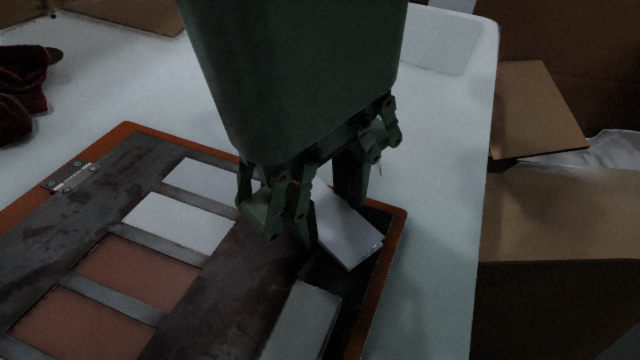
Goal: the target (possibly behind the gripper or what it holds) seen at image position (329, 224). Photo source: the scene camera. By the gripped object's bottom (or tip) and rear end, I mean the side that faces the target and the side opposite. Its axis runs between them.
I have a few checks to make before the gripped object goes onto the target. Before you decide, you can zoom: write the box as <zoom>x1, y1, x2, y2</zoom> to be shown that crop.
<zoom>250, 140, 440, 330</zoom>
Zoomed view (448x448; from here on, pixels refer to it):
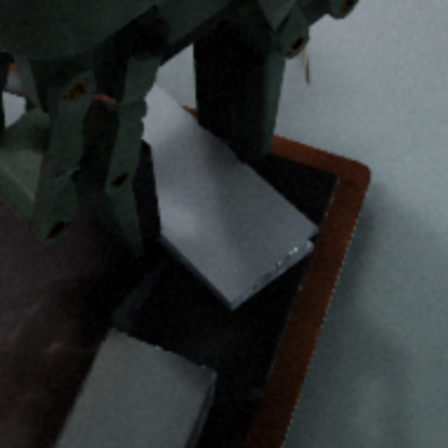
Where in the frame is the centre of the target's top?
(188, 198)
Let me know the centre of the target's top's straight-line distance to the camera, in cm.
30.5 cm
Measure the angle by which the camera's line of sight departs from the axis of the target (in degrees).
41
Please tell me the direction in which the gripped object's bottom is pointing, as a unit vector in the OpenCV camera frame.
[0.07, 0.59, 0.81]
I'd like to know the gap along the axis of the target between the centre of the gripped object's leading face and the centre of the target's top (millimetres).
6.1
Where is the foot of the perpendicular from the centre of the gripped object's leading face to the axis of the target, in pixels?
(190, 185)
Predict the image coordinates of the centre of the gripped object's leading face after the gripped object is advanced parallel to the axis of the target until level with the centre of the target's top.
(187, 199)
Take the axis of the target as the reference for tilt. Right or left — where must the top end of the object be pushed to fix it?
It must be pushed to the right.
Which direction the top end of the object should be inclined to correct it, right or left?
It should be inclined to the right.
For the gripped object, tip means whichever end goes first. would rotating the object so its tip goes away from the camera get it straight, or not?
no
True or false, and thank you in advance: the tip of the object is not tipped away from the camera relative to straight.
False
